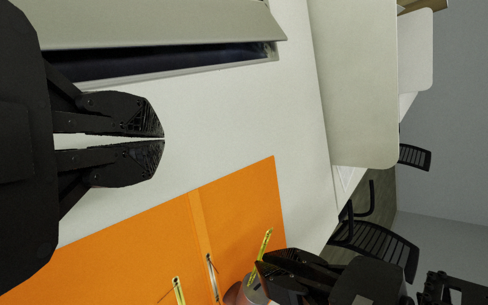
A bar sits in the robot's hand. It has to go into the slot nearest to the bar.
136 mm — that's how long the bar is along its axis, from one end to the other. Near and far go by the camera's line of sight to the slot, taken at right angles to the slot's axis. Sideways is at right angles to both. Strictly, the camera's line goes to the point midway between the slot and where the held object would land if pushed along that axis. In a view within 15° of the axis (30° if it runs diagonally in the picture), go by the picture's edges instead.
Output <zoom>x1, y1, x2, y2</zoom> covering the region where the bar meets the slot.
<zoom>200, 205, 300, 305</zoom>
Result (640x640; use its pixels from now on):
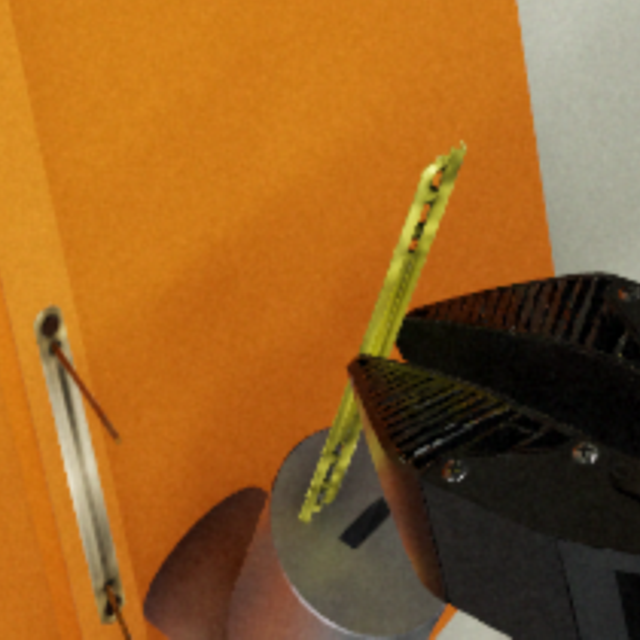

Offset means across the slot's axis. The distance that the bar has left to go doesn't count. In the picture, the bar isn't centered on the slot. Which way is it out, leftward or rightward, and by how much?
Leftward, 12 mm

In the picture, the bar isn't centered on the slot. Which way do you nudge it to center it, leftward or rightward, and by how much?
Rightward, 12 mm

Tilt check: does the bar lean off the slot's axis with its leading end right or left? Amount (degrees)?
1.1 deg right

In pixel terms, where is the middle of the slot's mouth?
[366, 523]

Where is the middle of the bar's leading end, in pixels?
[318, 509]

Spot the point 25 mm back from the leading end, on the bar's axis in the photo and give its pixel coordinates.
[338, 454]

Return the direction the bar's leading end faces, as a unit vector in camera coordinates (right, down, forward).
[-0.19, 0.85, 0.48]

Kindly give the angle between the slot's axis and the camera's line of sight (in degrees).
29.5

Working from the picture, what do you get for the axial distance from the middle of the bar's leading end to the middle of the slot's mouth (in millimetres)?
1

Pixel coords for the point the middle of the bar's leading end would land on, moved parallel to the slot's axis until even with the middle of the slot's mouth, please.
[317, 510]

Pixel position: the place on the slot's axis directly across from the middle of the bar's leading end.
[366, 522]
